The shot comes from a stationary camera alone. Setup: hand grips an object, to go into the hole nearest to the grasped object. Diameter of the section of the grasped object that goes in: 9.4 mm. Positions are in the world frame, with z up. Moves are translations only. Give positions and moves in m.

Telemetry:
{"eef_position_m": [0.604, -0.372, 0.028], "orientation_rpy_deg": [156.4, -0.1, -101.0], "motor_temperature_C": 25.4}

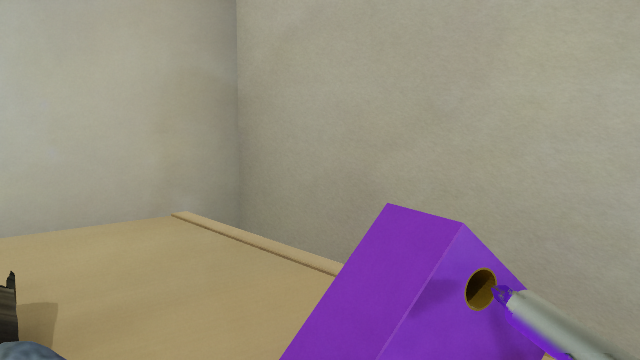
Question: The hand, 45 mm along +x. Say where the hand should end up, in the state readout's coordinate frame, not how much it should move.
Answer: [0.649, -0.372, 0.028]
